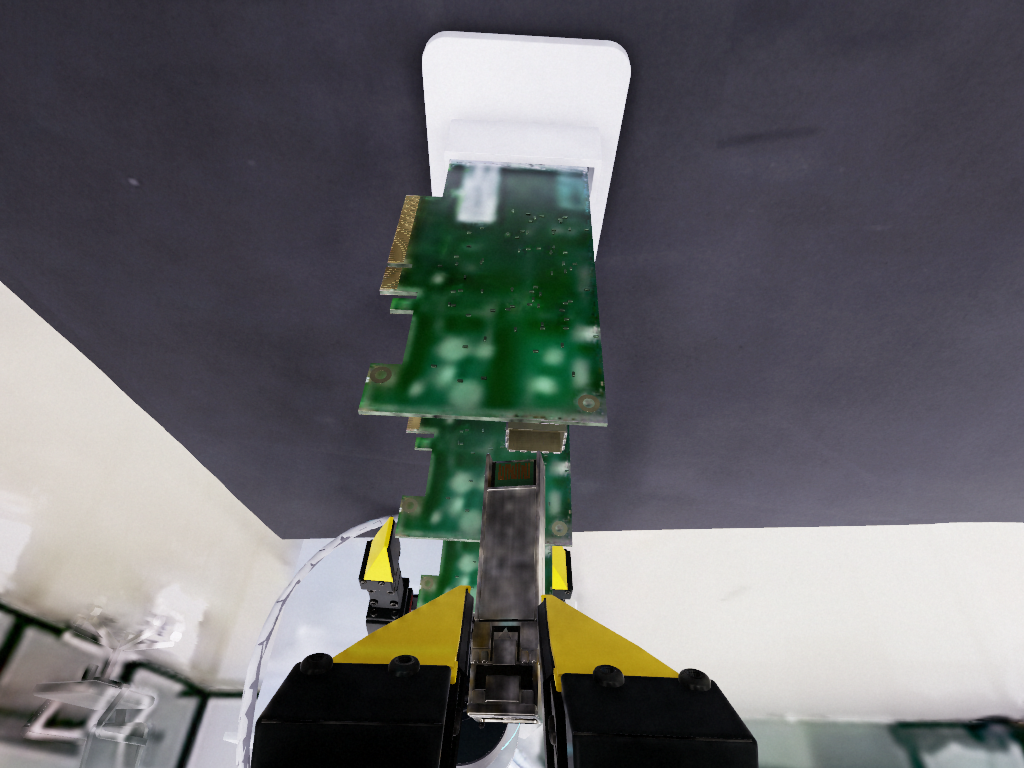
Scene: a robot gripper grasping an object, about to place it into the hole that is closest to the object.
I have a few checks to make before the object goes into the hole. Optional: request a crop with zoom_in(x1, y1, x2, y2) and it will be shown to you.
zoom_in(300, 390, 640, 730)
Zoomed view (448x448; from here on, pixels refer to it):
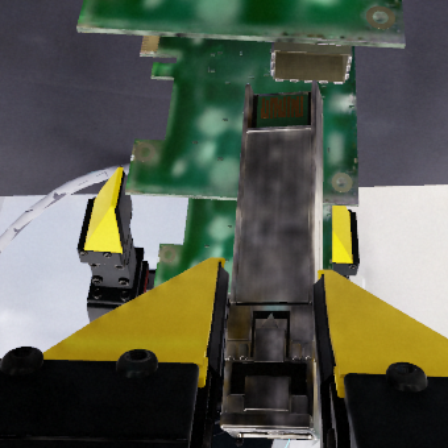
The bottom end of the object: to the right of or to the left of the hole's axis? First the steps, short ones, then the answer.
Leading end at (284, 89), hole at (310, 66)
Gap along the axis ≈ 6.3 mm
Pushed straight in, it lands at (285, 61)
Its miss has a component of 24.7 px left
Scale that way ≈ 5.11 px/mm
Offset = 24.7 / 5.11 = 4.8 mm
Answer: Left
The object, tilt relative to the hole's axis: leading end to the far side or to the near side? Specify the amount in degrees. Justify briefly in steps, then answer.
Leading end at (284, 89)
50 mm back along its center line: (273, 382)
If it were straight, that would be at (272, 379)
The difference has a component of 4.5 px to the far side
At about 1.54 px/mm, that's 4.5 / 1.54 = 2.9 mm
Its rear end leans asin(2.9 / 50) = 3° that way, so its leading end points to the near side
Answer: 3° to the near side
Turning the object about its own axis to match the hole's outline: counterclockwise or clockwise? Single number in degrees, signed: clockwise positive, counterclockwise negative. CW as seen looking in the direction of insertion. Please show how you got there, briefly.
Across its leading end, its midline runs from (249, 91) to (320, 87)
Matched to the hole, that would run from (248, 87) to (320, 90)
So it's rolled about 12° counterclockwise
Answer: 12
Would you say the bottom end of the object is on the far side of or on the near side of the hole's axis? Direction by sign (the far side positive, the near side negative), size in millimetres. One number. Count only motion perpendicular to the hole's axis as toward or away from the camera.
-1.7
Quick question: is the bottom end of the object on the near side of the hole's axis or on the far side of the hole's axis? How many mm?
1.7 mm to the near side
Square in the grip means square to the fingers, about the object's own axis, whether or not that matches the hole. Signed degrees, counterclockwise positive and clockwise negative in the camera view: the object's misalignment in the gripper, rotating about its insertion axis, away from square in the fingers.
13°
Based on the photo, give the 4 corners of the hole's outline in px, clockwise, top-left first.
(275, 51), (348, 54), (343, 82), (274, 78)
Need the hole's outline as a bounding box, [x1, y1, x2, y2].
[274, 51, 348, 82]
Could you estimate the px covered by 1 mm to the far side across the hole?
2.8
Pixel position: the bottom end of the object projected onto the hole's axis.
(309, 94)
